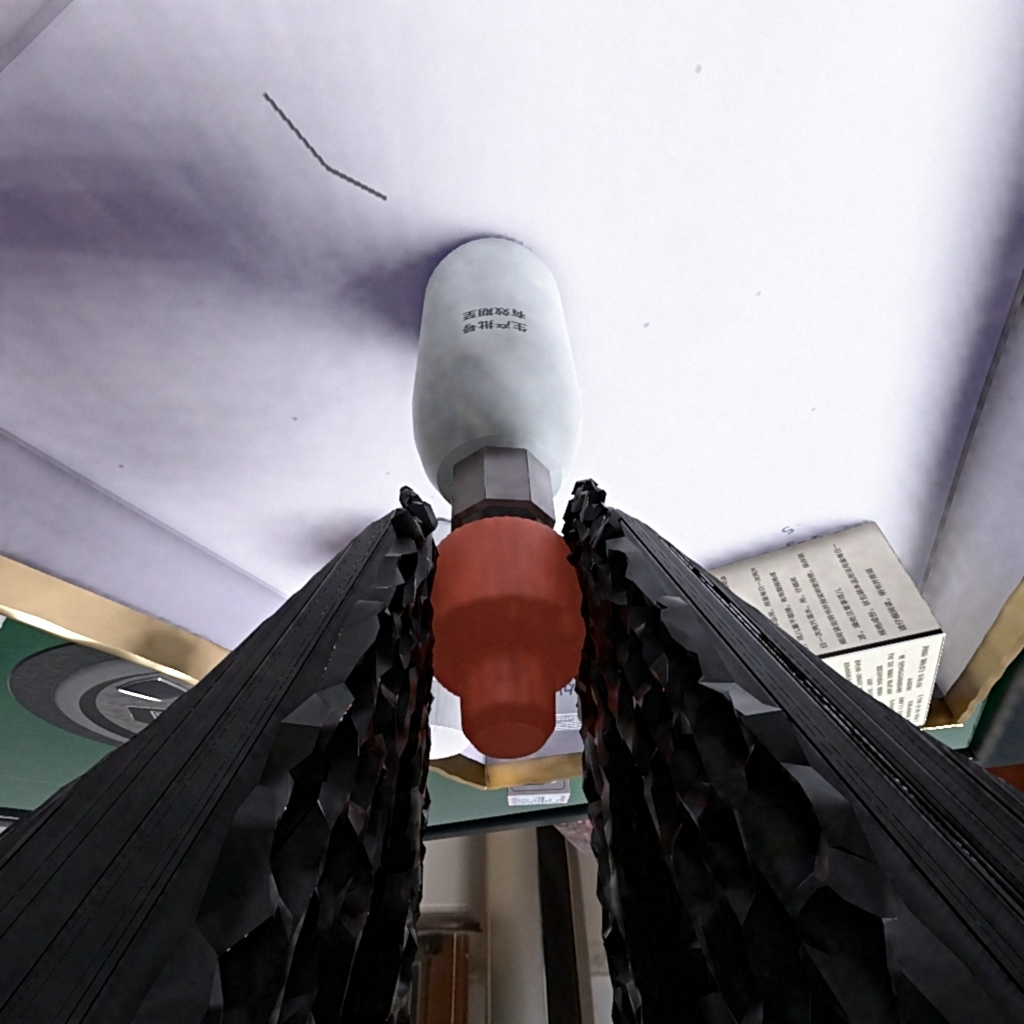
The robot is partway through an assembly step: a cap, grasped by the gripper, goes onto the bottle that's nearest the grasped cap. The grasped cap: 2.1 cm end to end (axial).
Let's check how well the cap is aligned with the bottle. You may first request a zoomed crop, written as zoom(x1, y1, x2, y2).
zoom(240, 380, 680, 820)
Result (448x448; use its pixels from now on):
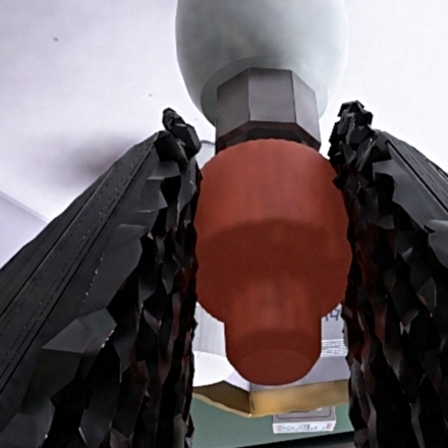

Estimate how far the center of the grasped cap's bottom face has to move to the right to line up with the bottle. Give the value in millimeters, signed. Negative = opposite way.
0.0

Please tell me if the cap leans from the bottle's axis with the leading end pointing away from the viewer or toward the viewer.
away

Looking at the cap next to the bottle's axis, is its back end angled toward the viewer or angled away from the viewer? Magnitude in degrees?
toward, 12°

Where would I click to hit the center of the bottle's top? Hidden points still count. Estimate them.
(266, 155)

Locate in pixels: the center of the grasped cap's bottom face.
(268, 199)

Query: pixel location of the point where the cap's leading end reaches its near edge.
(266, 137)

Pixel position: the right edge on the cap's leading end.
(345, 196)

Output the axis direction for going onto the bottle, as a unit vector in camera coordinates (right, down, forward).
[-0.03, -0.77, 0.63]

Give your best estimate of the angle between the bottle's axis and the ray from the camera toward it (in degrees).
53°

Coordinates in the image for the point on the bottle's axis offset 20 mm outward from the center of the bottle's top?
(270, 308)

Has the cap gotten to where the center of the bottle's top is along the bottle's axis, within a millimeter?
no

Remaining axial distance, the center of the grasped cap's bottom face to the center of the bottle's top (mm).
6.5 mm

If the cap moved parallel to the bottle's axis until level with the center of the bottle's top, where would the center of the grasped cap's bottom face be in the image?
(266, 156)
